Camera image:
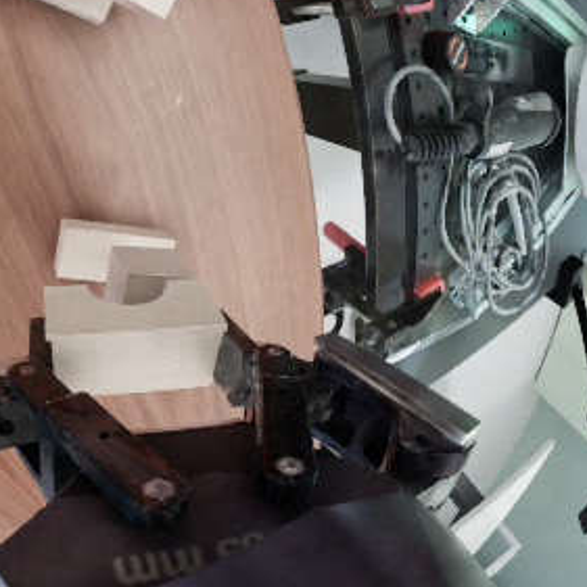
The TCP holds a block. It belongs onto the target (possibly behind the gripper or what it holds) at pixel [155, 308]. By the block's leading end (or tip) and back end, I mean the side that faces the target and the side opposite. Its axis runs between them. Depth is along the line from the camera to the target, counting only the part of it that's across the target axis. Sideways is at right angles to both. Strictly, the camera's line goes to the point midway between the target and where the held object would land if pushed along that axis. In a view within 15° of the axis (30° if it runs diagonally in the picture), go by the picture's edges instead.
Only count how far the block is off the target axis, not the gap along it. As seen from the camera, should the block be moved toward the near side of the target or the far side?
far
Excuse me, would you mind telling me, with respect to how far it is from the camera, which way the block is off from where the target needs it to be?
Too near the camera
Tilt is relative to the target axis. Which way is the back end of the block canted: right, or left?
It's canted left.
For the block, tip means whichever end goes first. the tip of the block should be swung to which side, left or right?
left
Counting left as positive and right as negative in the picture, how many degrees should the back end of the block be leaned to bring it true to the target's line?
-5.1°
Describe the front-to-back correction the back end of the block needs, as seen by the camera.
Leaning toward the camera
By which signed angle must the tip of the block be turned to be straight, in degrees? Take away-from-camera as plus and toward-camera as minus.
+3.0°
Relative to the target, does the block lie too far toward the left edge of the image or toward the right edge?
It lies too far toward the left edge.
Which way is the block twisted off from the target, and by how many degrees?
Counterclockwise, 6.0°
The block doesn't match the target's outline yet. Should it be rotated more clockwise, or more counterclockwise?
It should be rotated more clockwise.
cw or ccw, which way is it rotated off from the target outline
ccw
